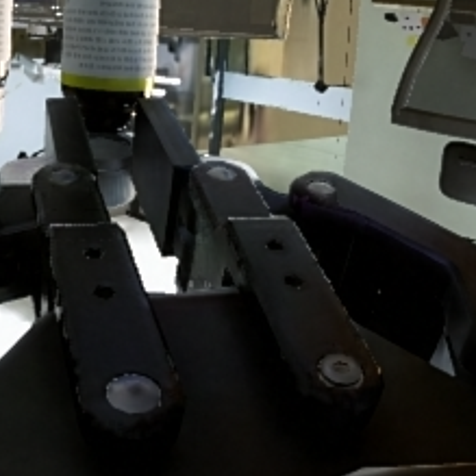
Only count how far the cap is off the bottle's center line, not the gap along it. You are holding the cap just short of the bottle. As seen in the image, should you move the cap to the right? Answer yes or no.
Yes
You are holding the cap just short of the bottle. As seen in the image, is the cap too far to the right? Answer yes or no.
No
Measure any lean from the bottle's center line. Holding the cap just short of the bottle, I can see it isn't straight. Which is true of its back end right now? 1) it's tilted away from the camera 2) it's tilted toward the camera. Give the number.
1
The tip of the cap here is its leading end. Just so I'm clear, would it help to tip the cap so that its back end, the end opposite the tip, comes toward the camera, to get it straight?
Yes
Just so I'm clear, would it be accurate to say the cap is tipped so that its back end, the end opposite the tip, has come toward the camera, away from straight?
No
